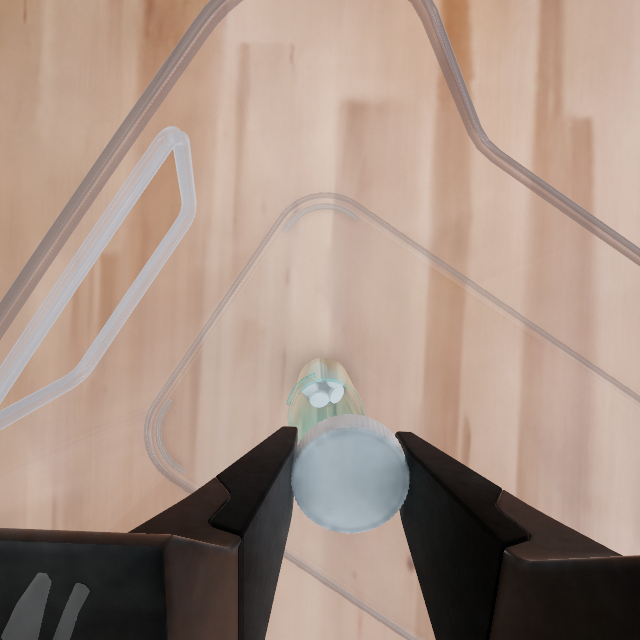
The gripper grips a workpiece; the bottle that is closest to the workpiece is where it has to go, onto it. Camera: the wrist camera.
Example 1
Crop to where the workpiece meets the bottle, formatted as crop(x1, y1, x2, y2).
crop(200, 270, 460, 530)
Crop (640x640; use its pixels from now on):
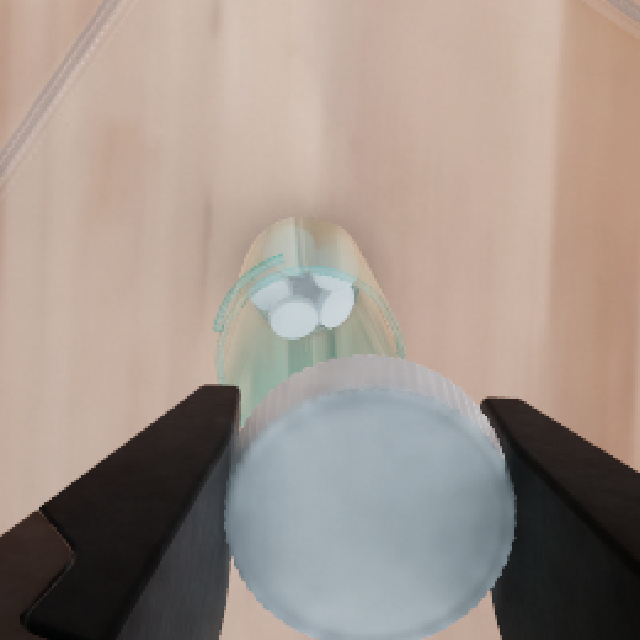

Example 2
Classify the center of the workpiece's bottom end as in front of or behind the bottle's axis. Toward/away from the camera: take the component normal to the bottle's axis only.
Behind

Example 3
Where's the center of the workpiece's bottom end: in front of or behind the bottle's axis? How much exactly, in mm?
Behind, 6 mm

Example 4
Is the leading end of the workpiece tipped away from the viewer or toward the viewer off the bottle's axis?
Toward

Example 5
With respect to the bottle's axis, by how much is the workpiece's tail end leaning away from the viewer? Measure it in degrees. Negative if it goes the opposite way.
10

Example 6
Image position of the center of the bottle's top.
[310, 361]

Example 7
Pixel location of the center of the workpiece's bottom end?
[365, 481]

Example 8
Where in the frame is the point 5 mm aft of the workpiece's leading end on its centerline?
[369, 512]

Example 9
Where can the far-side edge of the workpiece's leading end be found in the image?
[383, 602]

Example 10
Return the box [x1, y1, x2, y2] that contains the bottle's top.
[214, 265, 406, 457]

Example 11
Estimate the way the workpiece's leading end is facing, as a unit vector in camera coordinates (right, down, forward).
[0.01, -0.20, 0.98]

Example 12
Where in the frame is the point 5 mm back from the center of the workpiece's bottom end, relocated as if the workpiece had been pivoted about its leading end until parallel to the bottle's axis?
[370, 502]

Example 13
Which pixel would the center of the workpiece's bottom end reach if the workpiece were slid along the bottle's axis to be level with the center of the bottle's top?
[350, 407]

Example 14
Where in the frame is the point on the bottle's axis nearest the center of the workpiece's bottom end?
[315, 424]
